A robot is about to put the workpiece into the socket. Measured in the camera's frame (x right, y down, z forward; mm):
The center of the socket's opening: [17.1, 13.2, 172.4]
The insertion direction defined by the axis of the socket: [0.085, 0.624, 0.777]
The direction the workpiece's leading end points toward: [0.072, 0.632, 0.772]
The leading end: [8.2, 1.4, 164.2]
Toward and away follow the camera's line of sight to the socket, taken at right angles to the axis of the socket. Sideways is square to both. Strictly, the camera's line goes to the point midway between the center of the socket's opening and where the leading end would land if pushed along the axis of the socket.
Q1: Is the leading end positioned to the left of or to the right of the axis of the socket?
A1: Left
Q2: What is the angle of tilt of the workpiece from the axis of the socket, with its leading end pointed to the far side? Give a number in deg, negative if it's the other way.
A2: -0.5
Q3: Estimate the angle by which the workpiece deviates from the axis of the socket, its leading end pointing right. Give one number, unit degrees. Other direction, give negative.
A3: -0.7
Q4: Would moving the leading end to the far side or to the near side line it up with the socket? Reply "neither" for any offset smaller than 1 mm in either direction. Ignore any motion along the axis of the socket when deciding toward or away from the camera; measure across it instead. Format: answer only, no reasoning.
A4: Near side
